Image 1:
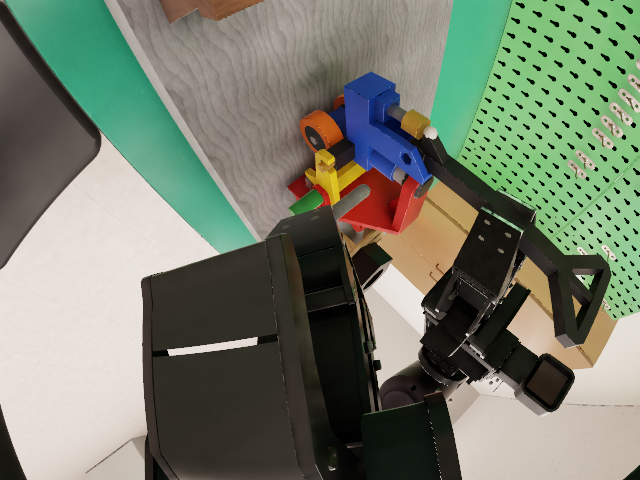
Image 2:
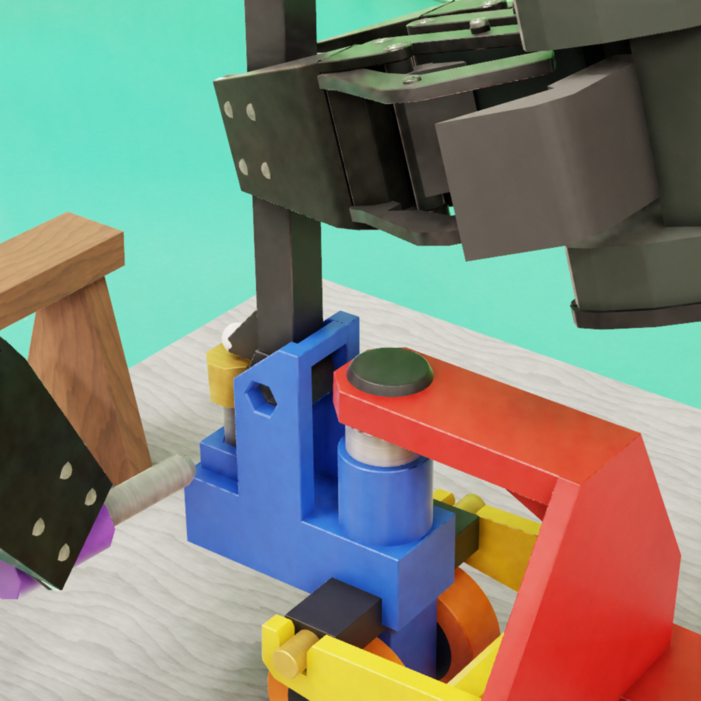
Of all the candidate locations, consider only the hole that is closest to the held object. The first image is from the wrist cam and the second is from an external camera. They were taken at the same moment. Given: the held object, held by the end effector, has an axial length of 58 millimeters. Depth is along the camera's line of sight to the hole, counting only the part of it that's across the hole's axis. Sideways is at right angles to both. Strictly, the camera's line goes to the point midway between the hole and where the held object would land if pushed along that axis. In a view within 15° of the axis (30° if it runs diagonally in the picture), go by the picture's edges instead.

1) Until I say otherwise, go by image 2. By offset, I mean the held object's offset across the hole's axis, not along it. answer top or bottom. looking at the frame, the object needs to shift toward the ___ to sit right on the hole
top

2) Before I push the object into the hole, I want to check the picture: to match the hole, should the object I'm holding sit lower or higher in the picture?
higher

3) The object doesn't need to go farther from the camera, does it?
Yes, it does.

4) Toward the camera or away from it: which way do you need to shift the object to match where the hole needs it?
Away

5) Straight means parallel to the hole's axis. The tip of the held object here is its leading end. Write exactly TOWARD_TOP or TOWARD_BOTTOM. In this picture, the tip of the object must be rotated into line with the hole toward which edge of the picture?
TOWARD_TOP

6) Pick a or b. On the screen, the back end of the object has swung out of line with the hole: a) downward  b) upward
b

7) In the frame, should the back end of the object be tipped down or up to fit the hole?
down

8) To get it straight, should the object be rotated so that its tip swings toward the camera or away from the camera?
Away from the camera

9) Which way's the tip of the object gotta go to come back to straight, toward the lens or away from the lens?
Away
